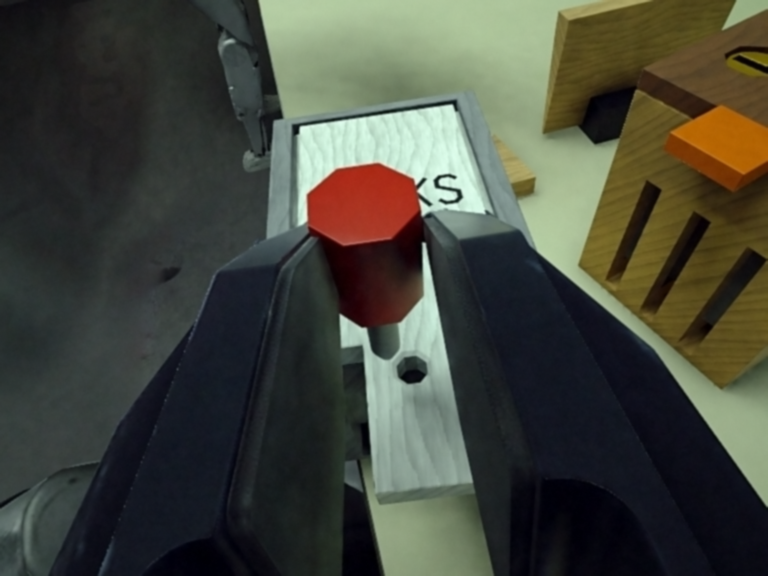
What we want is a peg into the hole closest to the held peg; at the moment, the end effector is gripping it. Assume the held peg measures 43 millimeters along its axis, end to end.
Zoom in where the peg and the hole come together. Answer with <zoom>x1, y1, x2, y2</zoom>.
<zoom>290, 240, 510, 460</zoom>
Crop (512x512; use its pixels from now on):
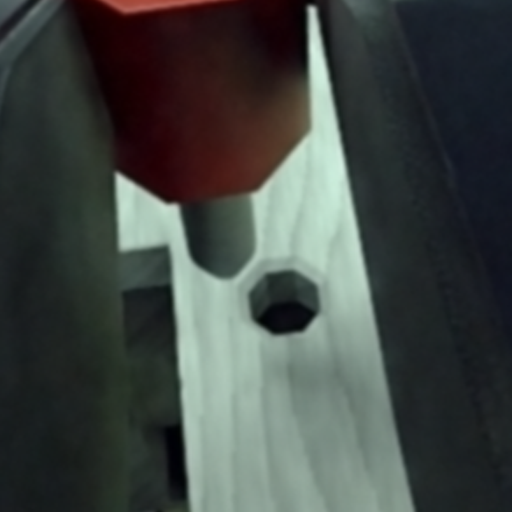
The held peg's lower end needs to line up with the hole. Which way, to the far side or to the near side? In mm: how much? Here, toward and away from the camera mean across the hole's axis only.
4 mm to the far side
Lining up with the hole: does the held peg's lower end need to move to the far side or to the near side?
Far side
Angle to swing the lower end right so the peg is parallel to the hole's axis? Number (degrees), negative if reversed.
1
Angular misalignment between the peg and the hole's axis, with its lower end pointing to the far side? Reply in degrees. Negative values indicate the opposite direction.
1
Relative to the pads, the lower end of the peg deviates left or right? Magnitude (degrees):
3° left
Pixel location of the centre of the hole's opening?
(283, 297)
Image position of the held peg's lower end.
(225, 265)
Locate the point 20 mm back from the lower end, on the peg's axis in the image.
(204, 136)
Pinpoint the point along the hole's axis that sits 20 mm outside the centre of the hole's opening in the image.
(270, 187)
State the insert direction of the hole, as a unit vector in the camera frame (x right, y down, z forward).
[0.10, 0.60, 0.79]
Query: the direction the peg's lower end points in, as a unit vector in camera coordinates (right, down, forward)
[0.08, 0.59, 0.81]
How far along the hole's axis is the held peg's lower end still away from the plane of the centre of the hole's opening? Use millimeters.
15 mm
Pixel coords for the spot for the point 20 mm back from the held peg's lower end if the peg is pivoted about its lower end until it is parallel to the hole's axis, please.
(198, 131)
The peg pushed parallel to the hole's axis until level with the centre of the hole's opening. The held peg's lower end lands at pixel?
(240, 340)
